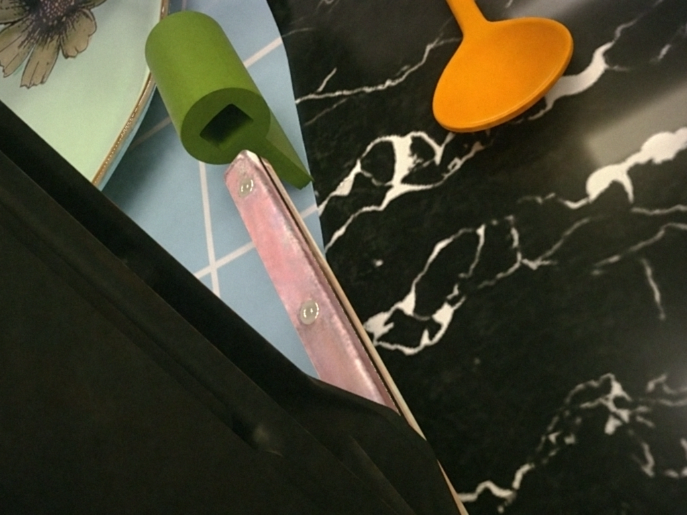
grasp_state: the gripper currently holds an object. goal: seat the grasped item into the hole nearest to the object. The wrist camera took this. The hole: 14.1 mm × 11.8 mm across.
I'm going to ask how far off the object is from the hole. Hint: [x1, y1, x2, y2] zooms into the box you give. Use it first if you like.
[150, 100, 350, 300]
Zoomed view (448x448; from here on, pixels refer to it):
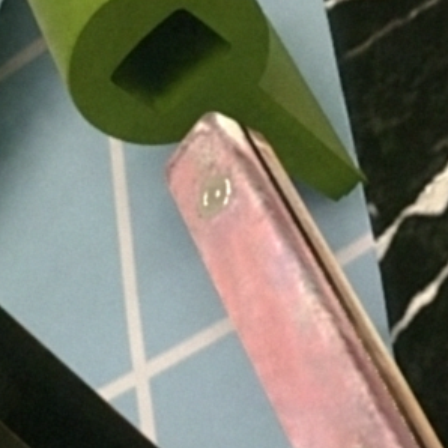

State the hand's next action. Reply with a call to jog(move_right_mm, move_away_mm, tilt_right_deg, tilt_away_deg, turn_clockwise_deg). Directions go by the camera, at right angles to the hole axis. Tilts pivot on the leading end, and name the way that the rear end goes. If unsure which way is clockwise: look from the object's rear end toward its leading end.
jog(0.7, 0.3, 0, 0, 9)

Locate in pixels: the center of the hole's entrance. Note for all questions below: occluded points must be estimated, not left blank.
x=171, y=62

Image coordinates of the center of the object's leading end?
x=209, y=146

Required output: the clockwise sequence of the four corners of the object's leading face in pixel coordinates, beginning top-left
x=207, y=102, x=260, y=127, x=210, y=188, x=157, y=166

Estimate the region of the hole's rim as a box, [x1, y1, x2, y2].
[103, 2, 237, 118]

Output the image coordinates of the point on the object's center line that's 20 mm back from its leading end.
x=262, y=248

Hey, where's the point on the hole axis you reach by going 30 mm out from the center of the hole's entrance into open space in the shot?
x=244, y=204

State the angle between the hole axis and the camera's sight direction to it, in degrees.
38.9 degrees

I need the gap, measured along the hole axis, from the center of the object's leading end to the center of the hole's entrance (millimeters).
18.2 mm

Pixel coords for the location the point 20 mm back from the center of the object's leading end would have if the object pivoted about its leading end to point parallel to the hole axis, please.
x=261, y=249

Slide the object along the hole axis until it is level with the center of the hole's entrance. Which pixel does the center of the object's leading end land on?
x=166, y=63

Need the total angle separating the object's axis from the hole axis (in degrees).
0.6 degrees
